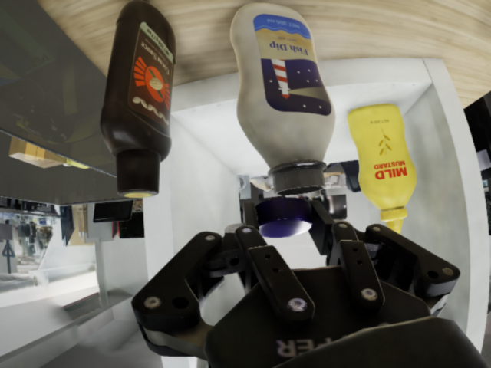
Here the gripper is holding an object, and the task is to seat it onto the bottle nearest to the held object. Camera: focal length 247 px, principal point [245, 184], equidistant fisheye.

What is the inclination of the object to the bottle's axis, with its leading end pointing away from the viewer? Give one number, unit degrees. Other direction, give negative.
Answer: 19
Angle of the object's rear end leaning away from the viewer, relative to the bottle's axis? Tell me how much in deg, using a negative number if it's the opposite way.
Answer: -19
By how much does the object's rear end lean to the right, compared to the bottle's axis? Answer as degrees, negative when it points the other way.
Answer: 0
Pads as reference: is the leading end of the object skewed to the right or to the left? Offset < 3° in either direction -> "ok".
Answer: ok
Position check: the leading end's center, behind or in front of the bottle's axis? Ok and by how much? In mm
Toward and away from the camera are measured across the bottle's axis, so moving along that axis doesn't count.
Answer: Hard to tell from this view: somewhere between 2.0 mm in front and 18.0 mm behind. I'd look again from closer, or from another side.
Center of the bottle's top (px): [300, 191]
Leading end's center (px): [281, 209]
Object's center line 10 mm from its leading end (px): [282, 223]
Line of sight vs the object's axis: 68°
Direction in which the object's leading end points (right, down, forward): [-0.03, -0.87, 0.48]
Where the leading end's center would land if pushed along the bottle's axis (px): [279, 194]
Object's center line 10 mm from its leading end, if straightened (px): [283, 224]
